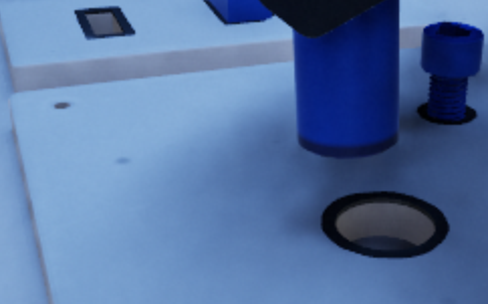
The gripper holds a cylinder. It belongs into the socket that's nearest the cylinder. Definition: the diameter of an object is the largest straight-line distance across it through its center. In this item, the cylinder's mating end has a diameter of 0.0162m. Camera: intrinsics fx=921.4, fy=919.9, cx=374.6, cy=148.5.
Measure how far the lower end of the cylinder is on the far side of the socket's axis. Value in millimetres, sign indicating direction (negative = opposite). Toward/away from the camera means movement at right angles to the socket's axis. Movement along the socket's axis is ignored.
-4.0

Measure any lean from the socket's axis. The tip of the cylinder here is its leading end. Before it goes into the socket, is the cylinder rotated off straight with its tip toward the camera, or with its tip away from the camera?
It's rotated with its tip toward the camera.

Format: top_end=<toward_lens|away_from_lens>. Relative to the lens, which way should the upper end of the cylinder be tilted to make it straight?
top_end=toward_lens

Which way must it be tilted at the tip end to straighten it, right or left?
left

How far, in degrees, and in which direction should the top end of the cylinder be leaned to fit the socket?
3° to the right

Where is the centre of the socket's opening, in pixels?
[385, 223]

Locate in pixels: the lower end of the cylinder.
[348, 140]

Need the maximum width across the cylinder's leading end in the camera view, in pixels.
102

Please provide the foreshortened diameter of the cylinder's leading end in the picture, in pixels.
37

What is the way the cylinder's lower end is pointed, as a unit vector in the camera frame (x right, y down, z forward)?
[0.01, 0.93, 0.38]

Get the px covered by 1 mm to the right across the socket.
5.8

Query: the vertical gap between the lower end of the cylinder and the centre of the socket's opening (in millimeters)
17.4

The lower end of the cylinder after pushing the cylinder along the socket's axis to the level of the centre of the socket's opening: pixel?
[344, 233]

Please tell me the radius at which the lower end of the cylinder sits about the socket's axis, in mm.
7.9
